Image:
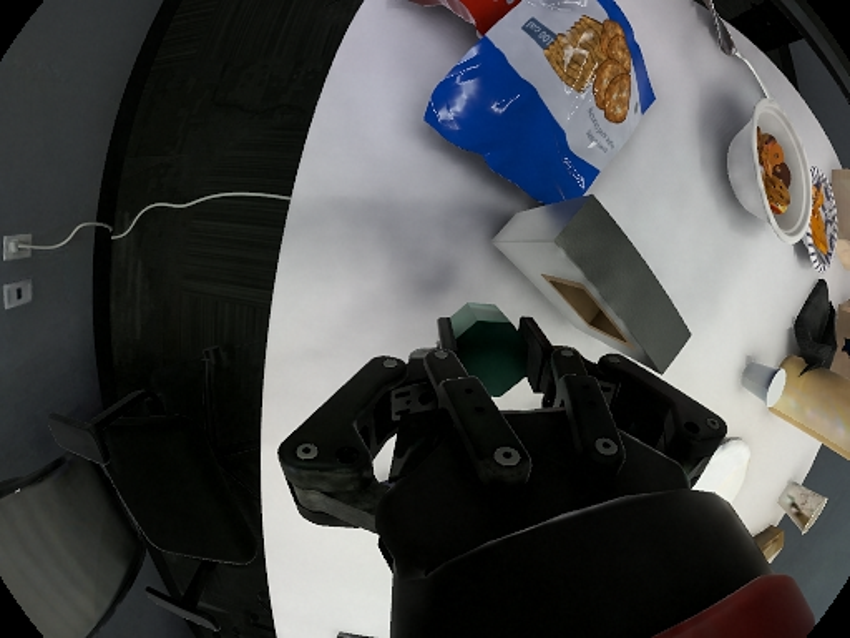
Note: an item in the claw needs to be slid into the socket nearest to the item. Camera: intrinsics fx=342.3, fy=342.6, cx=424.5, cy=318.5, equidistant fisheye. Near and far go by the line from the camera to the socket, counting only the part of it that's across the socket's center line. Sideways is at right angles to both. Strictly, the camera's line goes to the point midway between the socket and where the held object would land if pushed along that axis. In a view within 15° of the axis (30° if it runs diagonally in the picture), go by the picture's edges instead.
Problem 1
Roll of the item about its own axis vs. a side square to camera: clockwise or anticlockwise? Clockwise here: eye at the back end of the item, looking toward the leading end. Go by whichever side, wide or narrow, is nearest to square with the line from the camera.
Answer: Clockwise

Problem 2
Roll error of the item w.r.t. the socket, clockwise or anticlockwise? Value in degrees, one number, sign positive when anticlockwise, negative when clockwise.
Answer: 1

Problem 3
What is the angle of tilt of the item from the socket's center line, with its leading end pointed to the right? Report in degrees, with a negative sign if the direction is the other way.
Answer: 8

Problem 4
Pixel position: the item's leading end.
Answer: (511, 323)

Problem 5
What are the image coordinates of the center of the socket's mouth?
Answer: (586, 309)

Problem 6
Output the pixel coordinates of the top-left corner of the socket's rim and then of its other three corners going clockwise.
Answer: (547, 279), (583, 289), (628, 343), (588, 324)

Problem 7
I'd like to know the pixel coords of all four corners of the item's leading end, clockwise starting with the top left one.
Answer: (493, 302), (509, 320), (533, 349), (512, 326)

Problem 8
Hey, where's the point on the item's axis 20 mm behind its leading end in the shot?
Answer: (480, 348)

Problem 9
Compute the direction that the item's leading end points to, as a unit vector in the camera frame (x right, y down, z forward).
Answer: [0.75, -0.64, -0.17]

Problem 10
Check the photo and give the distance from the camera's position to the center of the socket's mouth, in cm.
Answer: 20.0 cm

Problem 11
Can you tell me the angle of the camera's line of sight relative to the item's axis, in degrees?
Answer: 89

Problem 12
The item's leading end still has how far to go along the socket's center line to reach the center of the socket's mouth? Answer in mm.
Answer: 36.0 mm

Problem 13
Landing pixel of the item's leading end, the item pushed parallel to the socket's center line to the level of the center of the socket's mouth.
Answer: (557, 271)
